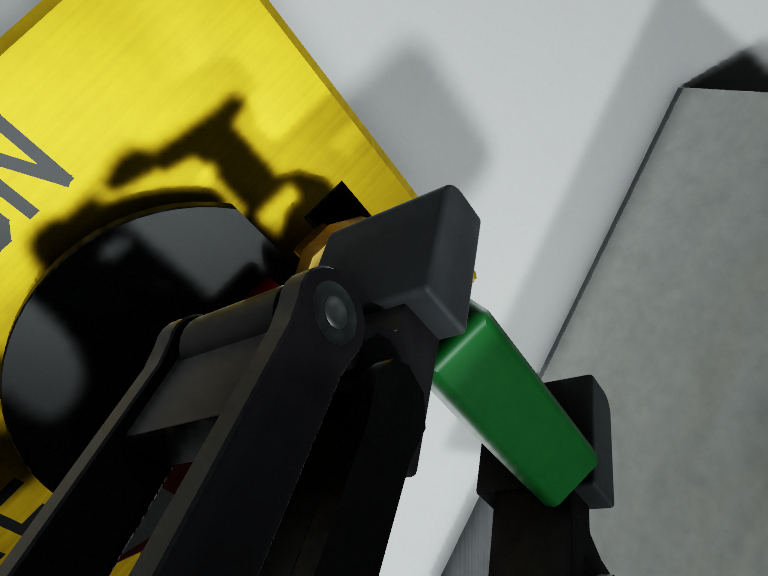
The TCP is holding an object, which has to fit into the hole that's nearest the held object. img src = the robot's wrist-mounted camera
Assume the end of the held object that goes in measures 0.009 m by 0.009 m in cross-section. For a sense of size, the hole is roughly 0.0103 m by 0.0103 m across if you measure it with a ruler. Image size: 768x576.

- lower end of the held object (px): (316, 246)
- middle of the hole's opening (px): (339, 217)
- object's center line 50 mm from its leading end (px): (423, 336)
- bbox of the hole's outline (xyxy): [307, 183, 369, 249]
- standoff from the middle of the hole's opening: 1.0 mm
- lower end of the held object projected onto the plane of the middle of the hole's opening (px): (315, 245)
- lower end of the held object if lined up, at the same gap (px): (340, 218)

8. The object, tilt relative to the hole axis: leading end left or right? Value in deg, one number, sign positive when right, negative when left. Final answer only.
0.6

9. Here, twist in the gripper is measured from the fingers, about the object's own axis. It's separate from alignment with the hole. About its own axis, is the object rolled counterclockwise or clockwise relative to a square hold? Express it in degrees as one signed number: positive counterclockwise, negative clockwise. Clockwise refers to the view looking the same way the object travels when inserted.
-1.0

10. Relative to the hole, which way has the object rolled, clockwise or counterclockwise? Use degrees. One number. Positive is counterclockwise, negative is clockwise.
-0.7

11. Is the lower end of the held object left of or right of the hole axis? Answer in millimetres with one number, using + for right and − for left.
-6.0

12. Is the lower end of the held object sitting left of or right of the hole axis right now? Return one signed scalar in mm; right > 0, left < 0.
-6.0

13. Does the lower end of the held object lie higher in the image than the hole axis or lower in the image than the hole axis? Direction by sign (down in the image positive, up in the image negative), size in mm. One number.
5.9

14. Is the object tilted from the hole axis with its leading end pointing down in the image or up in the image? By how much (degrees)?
up, 0.5°

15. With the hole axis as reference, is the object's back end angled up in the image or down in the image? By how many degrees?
down, 0.5°
